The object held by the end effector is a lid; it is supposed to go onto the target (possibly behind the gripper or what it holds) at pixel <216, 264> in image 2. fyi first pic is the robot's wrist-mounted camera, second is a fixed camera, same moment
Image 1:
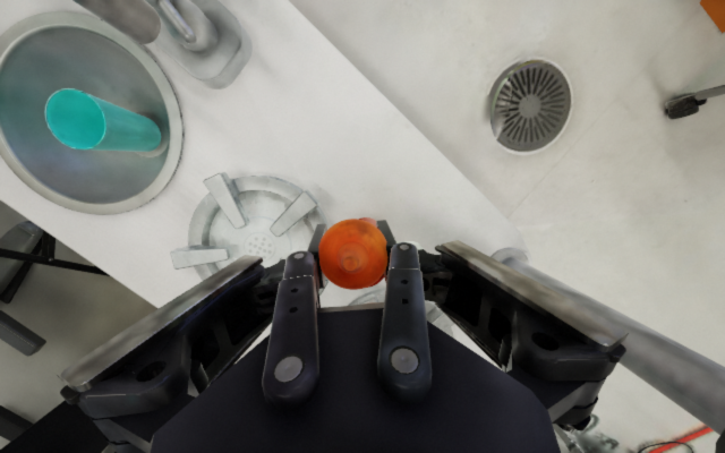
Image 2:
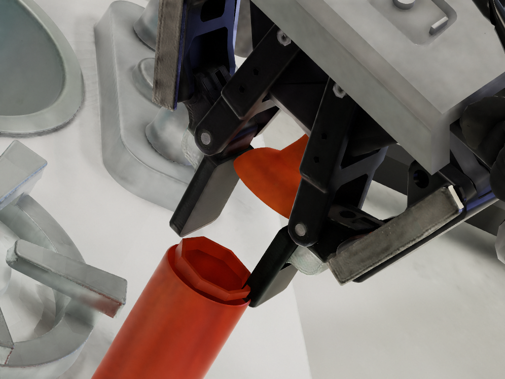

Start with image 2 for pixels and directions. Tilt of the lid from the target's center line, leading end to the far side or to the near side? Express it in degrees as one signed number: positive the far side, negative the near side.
-9
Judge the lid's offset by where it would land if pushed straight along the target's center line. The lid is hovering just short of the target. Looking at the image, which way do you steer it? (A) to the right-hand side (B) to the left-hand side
B
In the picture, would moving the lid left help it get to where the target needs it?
Yes
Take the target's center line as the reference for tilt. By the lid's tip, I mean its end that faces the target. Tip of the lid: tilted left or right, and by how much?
Left by 4°
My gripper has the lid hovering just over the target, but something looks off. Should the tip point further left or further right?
Further right.
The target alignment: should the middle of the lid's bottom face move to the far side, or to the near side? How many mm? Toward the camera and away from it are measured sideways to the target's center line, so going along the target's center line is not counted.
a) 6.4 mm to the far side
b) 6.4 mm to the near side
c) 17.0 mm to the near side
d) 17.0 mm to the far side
c
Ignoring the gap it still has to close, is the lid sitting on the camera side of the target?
No
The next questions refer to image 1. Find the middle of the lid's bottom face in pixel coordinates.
(353, 254)
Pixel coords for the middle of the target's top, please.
(362, 266)
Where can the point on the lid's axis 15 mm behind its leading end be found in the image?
(353, 258)
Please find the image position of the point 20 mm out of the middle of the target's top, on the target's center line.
(363, 278)
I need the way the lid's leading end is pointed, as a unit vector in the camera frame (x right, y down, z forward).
[-0.04, -0.02, 1.00]
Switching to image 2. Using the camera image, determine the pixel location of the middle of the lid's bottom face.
(273, 192)
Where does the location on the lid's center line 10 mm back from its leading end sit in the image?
(290, 171)
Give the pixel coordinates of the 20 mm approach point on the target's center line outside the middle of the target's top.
(246, 222)
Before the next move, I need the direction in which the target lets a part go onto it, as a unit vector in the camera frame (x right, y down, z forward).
[-0.51, 0.73, 0.44]
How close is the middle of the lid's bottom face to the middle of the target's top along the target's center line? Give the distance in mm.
26.9 mm
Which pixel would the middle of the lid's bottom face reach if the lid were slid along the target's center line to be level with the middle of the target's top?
(233, 248)
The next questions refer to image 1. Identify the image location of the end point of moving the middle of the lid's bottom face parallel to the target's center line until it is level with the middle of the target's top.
(353, 240)
